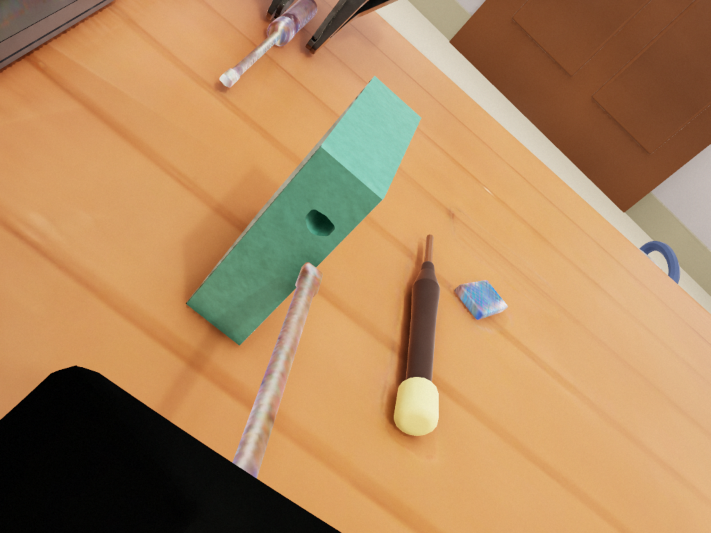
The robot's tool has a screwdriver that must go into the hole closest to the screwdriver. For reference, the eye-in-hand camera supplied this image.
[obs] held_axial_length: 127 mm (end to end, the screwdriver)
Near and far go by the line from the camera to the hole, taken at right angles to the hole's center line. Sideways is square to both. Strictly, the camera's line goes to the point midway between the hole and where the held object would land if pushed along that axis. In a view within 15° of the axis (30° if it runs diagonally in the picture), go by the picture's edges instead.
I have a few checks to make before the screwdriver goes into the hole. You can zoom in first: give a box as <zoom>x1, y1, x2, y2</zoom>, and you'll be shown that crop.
<zoom>210, 180, 400, 370</zoom>
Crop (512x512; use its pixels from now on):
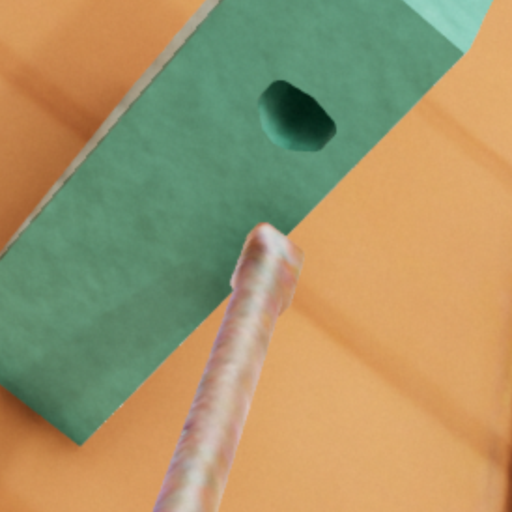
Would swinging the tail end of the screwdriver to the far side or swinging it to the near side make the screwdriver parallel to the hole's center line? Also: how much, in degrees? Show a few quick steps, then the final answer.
Leading end at [277, 244]
30 mm back along its center line: [218, 419]
If it were straight, that would be at [164, 446]
The difference has a component of 46.2 px to the near side
At about 10.47 px/mm, that's 46.2 / 10.47 = 4.4 mm
Its tail end leans asin(4.4 / 30) = 8° that way, so its leading end points to the far side
So: 8° to the far side
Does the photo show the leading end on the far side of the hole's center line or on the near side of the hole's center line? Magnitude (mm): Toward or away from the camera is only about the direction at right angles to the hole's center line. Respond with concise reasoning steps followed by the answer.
Leading end at [277, 244], hole at [292, 120]
Gap along the axis ≈ 3.7 mm
Pushed straight in, it lands at [288, 223]
Its miss has a component of 91.3 px to the far side
Scale that way ≈ 9.67 px/mm
Offset = 91.3 / 9.67 = 9.4 mm
So: 9.4 mm to the far side
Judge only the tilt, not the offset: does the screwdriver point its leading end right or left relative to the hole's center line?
Left
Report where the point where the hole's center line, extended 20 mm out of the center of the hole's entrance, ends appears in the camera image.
[223, 235]
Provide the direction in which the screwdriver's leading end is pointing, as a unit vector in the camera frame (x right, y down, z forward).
[0.09, -0.42, 0.90]
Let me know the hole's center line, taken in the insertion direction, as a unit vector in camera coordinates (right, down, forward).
[0.22, -0.49, 0.84]
